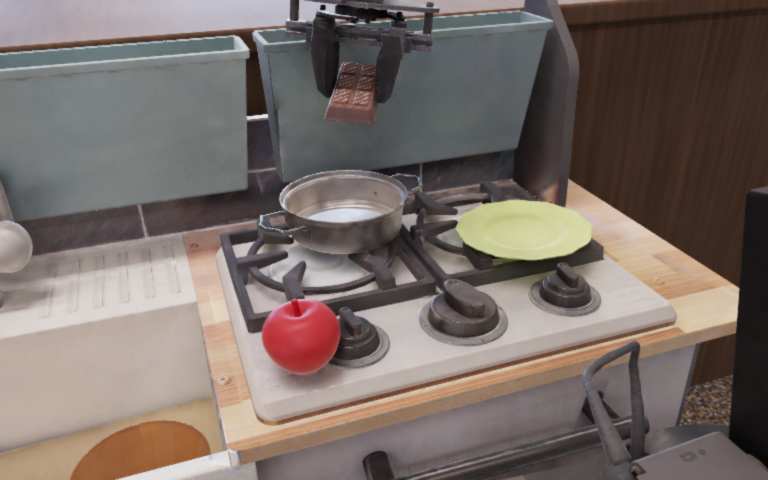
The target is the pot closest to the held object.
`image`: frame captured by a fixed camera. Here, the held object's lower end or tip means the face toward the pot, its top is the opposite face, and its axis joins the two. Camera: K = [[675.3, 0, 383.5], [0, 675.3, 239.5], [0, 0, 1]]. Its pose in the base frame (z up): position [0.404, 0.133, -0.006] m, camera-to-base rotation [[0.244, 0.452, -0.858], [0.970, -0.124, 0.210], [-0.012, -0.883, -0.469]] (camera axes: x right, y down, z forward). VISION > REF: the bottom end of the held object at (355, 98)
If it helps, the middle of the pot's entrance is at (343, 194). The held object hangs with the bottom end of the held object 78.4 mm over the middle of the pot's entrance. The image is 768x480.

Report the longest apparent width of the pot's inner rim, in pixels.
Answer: 125 px
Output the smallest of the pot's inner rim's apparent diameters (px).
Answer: 51 px
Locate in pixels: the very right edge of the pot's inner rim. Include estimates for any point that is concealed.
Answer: (406, 192)
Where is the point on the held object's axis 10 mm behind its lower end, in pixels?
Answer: (355, 85)
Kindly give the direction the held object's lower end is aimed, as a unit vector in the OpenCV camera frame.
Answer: [-0.06, 0.75, 0.65]
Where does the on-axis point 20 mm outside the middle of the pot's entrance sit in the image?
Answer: (342, 170)
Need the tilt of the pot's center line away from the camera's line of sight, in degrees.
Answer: 66.0°
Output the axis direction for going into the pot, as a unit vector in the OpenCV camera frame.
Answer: [0.01, 0.88, 0.47]
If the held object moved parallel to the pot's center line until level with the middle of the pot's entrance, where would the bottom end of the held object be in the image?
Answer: (358, 200)
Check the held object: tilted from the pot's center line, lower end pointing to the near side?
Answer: no
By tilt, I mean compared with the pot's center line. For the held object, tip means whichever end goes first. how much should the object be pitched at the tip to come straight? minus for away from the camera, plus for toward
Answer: +13.2°
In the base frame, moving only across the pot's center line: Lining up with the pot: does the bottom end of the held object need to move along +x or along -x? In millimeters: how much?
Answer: -x, 13.8 mm
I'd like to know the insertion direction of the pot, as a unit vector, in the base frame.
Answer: [0.00, 0.00, -1.00]
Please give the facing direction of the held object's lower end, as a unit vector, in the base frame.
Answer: [-0.23, -0.02, -0.97]
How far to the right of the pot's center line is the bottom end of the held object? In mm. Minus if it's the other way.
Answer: +11.2
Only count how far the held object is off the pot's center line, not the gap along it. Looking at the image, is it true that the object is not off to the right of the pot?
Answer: No
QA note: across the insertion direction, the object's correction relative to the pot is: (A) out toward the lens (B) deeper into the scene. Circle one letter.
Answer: B
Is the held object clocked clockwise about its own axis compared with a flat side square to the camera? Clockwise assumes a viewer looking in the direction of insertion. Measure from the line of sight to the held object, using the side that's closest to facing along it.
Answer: yes
